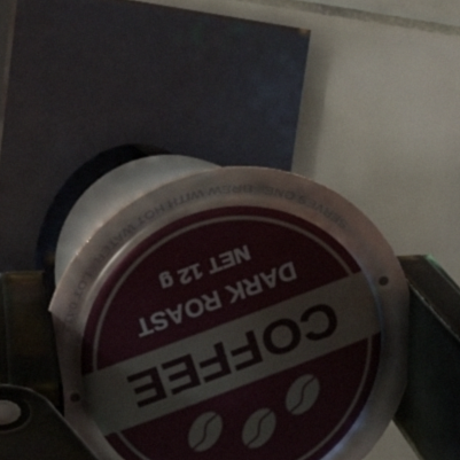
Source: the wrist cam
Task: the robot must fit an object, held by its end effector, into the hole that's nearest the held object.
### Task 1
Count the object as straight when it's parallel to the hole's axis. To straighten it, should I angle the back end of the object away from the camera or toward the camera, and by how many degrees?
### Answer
Away from the camera, 25 degrees
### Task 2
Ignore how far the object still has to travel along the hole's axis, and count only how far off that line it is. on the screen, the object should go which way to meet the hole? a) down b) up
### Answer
a
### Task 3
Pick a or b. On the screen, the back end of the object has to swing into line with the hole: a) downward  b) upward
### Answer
b
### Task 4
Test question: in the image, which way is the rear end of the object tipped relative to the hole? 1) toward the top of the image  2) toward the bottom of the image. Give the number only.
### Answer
2
